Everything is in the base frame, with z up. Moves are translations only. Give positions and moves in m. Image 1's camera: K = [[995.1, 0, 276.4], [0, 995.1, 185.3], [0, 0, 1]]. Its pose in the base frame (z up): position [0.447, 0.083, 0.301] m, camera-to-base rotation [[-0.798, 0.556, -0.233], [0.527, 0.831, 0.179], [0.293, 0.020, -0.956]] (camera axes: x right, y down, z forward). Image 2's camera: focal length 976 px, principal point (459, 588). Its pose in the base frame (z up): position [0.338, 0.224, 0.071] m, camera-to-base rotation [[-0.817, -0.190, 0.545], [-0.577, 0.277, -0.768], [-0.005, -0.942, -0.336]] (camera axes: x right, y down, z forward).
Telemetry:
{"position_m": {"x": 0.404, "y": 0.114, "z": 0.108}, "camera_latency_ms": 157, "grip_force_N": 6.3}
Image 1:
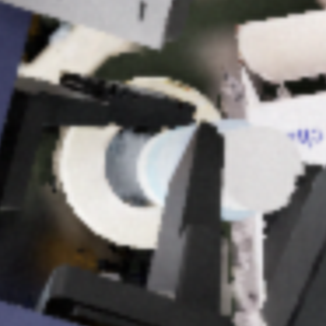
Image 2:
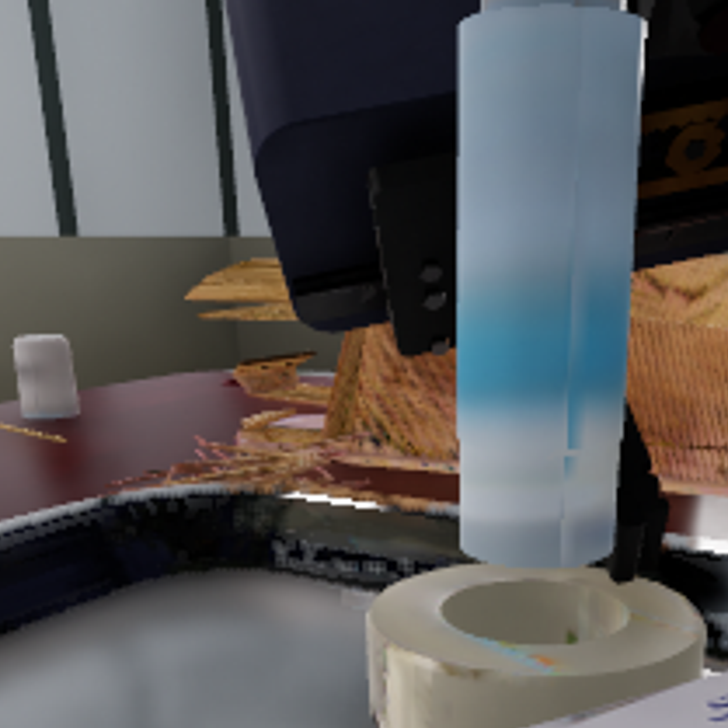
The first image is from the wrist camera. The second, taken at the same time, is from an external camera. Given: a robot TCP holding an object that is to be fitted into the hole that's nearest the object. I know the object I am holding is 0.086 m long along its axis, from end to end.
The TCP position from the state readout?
{"x": 0.404, "y": 0.114, "z": 0.108}
